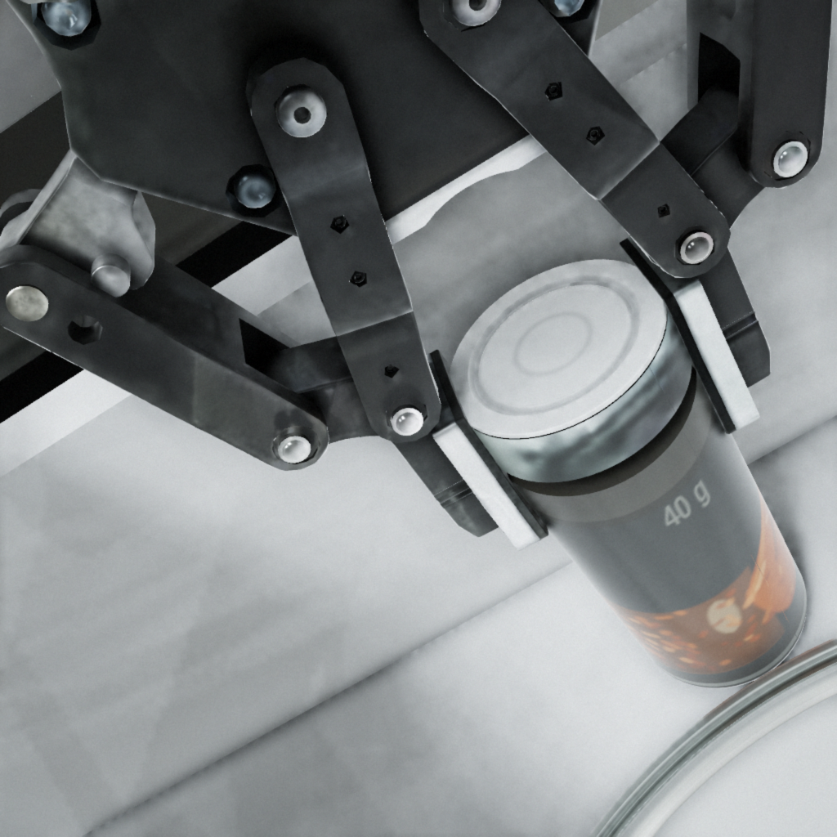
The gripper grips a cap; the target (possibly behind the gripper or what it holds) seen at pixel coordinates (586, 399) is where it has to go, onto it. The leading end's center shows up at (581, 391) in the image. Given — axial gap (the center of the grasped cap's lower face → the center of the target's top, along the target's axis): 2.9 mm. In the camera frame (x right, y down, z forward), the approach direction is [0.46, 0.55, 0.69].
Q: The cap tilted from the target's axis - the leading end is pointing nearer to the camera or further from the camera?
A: nearer
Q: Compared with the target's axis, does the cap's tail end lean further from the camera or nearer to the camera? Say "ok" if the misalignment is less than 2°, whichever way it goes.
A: further
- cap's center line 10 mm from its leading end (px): (558, 354)
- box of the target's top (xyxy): [485, 311, 696, 496]
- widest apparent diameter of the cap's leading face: 229 px
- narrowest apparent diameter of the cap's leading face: 149 px
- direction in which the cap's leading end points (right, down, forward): [0.49, 0.63, 0.61]
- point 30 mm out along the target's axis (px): (519, 295)
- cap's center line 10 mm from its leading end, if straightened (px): (560, 358)
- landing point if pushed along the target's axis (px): (587, 400)
